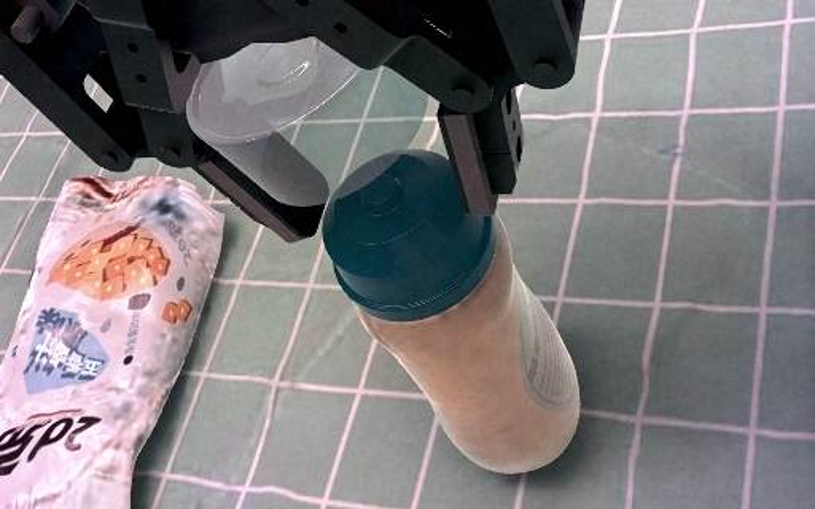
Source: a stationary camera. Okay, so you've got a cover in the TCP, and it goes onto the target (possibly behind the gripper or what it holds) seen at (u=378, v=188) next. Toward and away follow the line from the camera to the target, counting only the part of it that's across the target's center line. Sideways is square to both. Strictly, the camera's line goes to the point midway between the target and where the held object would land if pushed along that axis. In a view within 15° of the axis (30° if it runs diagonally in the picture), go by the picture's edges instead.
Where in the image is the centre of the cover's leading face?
(341, 129)
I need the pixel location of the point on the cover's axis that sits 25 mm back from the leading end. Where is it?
(286, 56)
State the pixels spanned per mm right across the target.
3.8
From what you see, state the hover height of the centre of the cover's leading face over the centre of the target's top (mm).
24.8 mm
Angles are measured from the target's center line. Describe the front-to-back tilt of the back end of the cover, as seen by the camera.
Leaning away from the camera
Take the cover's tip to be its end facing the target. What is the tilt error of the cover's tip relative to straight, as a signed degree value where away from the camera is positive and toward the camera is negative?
-8°
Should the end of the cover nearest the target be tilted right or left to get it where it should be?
left
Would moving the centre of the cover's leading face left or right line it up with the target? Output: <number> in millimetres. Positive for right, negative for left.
-0.2
